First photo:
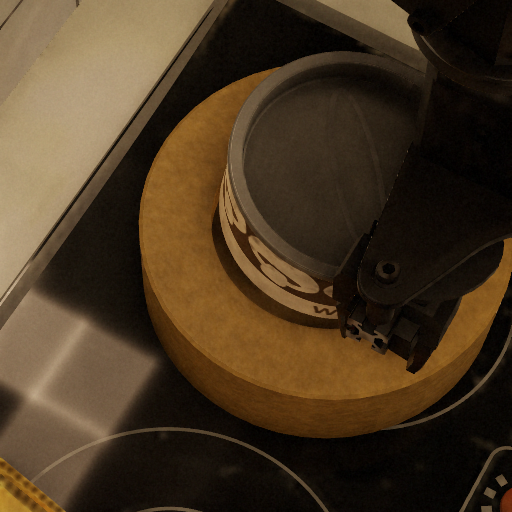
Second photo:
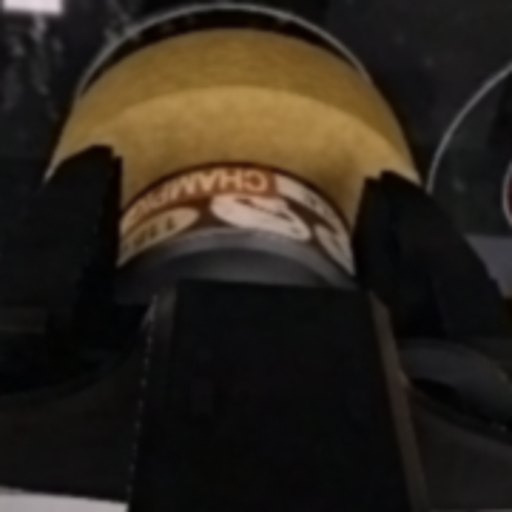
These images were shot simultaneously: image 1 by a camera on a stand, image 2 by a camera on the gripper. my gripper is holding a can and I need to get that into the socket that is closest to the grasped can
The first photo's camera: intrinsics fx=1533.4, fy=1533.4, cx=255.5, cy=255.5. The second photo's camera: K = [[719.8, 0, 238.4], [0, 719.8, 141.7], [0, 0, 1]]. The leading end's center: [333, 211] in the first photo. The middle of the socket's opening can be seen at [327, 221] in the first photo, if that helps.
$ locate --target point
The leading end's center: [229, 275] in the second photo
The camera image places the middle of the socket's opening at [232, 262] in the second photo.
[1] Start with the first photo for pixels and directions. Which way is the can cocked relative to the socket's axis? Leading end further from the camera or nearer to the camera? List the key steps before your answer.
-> Leading end at [333, 211]
30 mm back along its center line: [355, 164]
If it were straight, that would be at [341, 157]
The difference has a component of 4.6 px nearer to the camera
At about 3.38 px/mm, that's 4.6 / 3.38 = 1.4 mm
Its back end leans asin(1.4 / 30) = 3° that way, so its leading end points further from the camera
Answer: Further
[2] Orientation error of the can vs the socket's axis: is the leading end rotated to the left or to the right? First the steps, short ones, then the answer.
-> Leading end at [333, 211]
30 mm back along its center line: [355, 164]
If it were straight, that would be at [341, 157]
The difference has a component of 14.0 px to the right
At about 3.89 px/mm, that's 14.0 / 3.89 = 3.6 mm
Its back end leans asin(3.6 / 30) = 7° that way, so its leading end points to the left
Answer: Left
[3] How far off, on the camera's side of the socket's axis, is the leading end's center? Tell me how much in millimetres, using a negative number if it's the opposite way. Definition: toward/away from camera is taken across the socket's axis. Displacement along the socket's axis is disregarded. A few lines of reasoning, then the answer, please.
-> The first photo: leading end at [333, 211], socket at [327, 221]
The second photo: leading end at [229, 275], socket at [232, 262]
Let g be the gap along the axis, d the offset away from the first photo's camera, and s the offset to the right in the first photo
s ≈ 1.0 mm
In the first photo it looks 3.0 mm out along the axis: 0.46 g + 0.89 d = 3.0
In the second photo it looks 3.3 mm out along the axis: 0.68 g + 0.2 d - 0.71 s = 3.3
Solving: g = 5.8 mm, d = 0.4 mm
Answer: -0.4
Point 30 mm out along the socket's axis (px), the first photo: [336, 169]
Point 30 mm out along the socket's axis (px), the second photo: [232, 352]
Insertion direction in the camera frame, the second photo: [-0.01, -0.55, 0.84]
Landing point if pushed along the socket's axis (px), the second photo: [229, 259]
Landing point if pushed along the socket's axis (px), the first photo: [331, 220]
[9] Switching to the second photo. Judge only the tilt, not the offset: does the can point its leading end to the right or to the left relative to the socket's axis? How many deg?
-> 1° left
